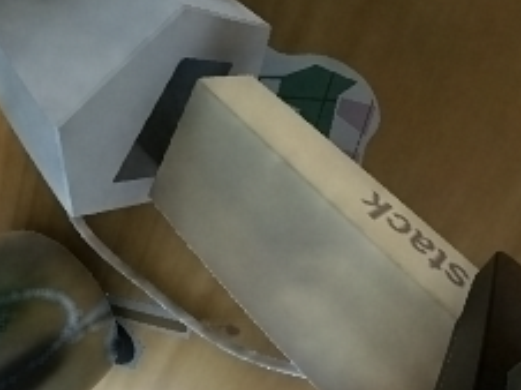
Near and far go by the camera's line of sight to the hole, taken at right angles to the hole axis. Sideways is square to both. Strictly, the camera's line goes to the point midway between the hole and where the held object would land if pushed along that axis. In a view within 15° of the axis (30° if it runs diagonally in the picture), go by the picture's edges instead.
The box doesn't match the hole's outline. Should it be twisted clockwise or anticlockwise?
clockwise
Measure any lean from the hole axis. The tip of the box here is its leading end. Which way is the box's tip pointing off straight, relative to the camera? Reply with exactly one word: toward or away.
away
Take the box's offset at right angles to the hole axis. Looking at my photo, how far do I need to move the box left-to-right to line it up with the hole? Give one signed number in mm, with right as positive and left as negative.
-1.5 mm
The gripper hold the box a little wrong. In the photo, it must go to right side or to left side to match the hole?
Left side
